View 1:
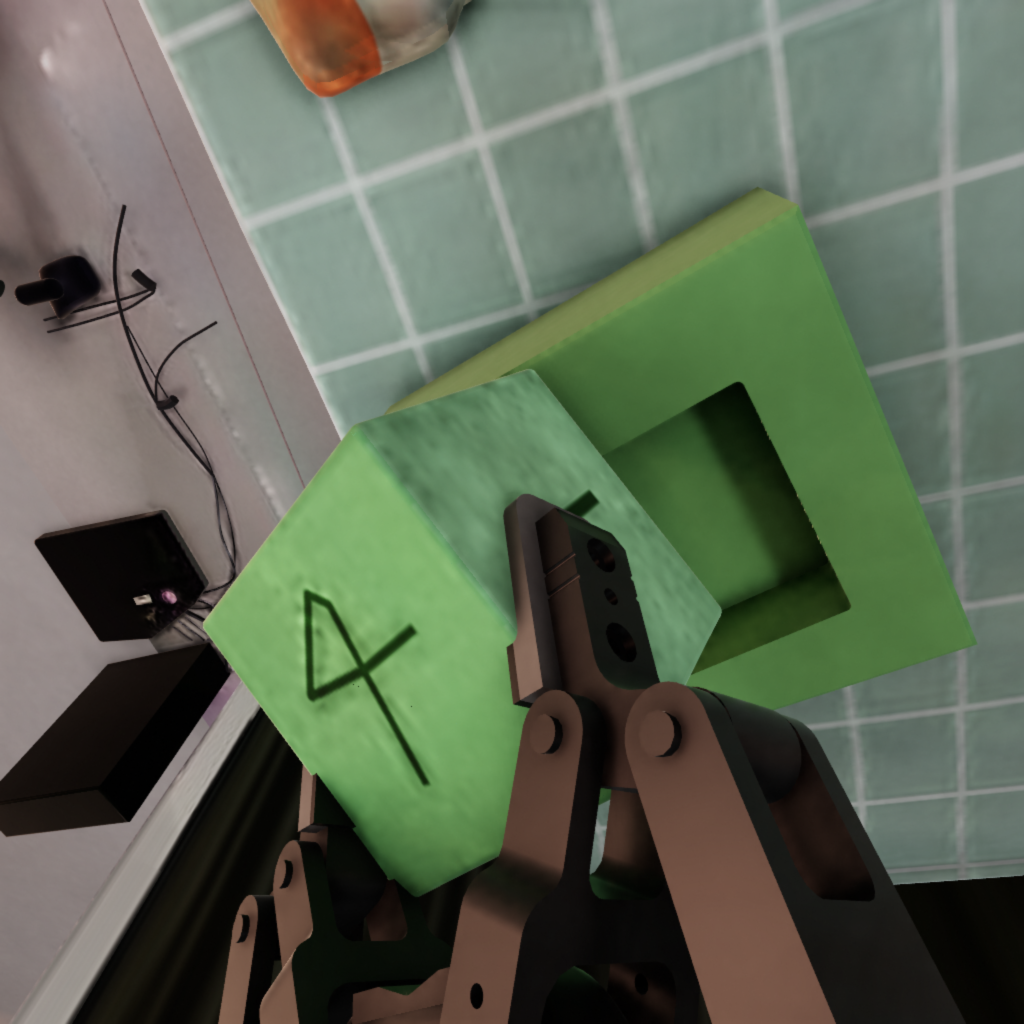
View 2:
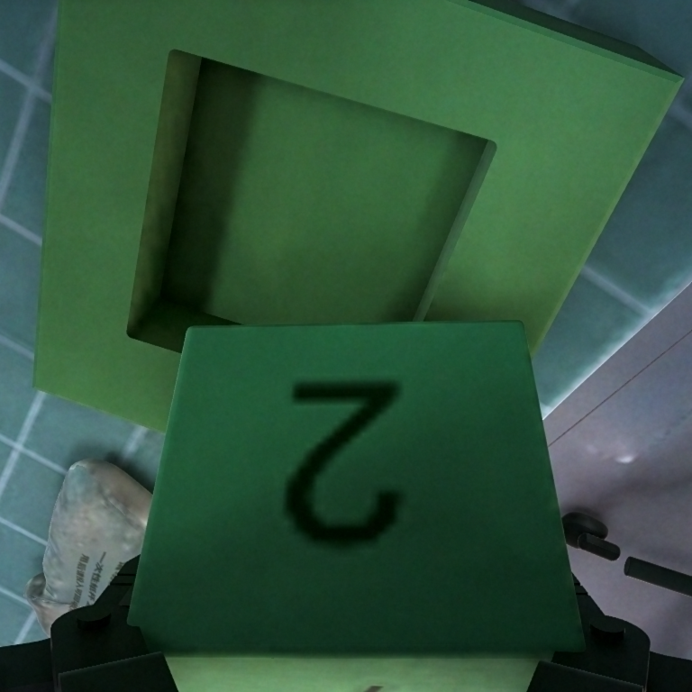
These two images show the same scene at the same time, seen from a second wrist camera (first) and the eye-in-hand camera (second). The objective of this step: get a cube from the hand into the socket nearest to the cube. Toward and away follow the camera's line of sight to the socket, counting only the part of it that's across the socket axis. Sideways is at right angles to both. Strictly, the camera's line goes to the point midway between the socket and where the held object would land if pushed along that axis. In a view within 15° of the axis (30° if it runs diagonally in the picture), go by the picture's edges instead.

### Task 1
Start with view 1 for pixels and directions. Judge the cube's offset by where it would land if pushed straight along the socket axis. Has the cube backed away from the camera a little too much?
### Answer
No
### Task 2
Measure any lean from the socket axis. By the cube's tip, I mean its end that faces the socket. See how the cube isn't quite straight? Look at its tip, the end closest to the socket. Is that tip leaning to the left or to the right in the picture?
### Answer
Right
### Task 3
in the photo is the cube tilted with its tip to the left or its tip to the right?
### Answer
right
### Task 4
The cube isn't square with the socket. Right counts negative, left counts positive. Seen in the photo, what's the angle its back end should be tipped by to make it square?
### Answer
-21°
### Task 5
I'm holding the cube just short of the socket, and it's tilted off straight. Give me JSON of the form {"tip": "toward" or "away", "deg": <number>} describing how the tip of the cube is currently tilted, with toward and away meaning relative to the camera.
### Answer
{"tip": "away", "deg": 10}
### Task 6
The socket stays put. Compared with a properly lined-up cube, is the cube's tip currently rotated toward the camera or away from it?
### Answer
The tip is rotated 10° away from the camera.
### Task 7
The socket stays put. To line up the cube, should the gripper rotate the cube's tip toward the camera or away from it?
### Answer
Rotate the tip 10° toward the camera.
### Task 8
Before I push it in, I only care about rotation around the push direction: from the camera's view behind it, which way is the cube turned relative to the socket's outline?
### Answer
Counterclockwise
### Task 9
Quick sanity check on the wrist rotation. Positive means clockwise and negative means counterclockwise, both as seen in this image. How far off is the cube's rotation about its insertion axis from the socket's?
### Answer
-14°
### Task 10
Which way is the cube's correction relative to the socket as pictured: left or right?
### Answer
Right
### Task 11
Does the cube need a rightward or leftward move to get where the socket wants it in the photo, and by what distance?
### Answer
Rightward, 36.5 mm
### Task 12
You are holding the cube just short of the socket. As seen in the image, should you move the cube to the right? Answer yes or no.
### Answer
Yes
